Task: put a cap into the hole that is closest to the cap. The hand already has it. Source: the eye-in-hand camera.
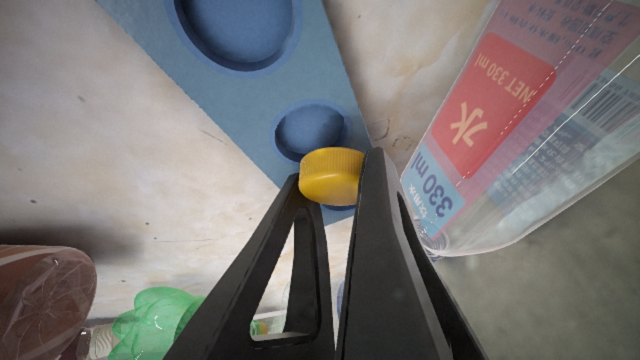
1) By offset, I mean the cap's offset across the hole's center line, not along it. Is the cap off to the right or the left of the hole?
It's off to the right.
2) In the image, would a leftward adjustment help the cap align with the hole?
Yes
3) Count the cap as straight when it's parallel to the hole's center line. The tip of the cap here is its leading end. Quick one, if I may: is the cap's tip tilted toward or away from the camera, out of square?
Toward
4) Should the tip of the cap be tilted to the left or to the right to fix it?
The tip should be tilted to the left.
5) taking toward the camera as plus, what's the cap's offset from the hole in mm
-5.6 mm
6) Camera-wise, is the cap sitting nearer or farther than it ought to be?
farther
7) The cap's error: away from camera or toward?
Away from the camera.
